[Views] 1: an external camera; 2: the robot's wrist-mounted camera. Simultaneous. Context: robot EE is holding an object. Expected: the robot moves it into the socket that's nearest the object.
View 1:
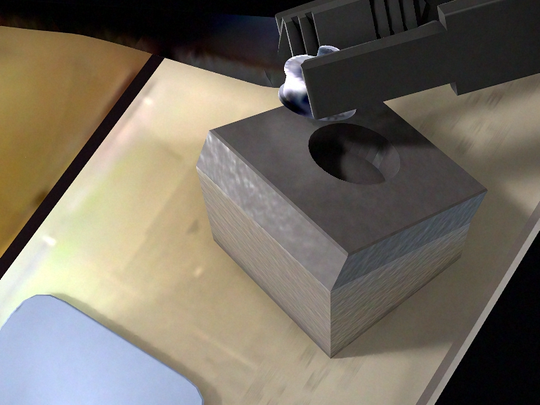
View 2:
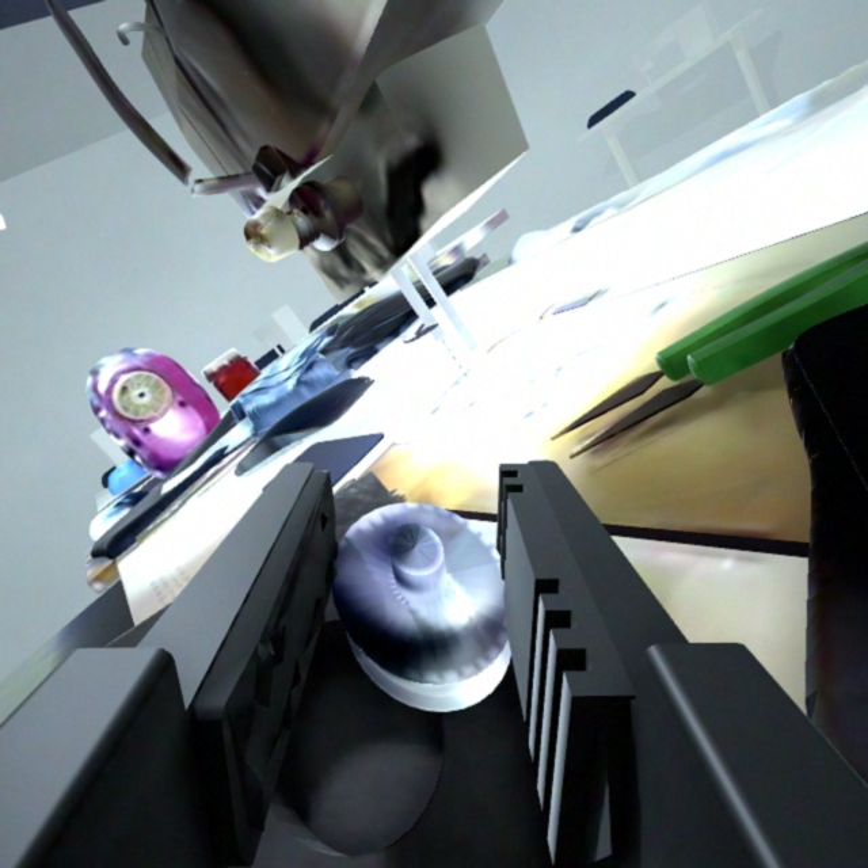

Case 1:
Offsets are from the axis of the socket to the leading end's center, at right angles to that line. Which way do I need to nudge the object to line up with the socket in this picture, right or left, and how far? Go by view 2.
Left, 12 mm

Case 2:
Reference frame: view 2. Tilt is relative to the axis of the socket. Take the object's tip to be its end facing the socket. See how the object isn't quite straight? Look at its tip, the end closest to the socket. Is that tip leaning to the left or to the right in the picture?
Left

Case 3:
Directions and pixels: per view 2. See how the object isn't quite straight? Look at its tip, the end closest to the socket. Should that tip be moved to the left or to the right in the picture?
Right

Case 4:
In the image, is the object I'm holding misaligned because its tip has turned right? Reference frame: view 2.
No

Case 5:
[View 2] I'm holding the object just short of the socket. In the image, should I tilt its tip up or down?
Up

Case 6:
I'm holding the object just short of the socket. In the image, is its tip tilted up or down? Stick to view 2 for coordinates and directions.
Down

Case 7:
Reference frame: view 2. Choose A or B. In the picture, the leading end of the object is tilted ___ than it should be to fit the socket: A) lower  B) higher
A

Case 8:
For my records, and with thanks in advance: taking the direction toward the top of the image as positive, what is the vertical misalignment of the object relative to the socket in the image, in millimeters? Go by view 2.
+11 mm

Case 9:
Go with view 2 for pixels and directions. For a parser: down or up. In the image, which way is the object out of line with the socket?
up

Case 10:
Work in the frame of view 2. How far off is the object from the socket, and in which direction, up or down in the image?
11 mm up
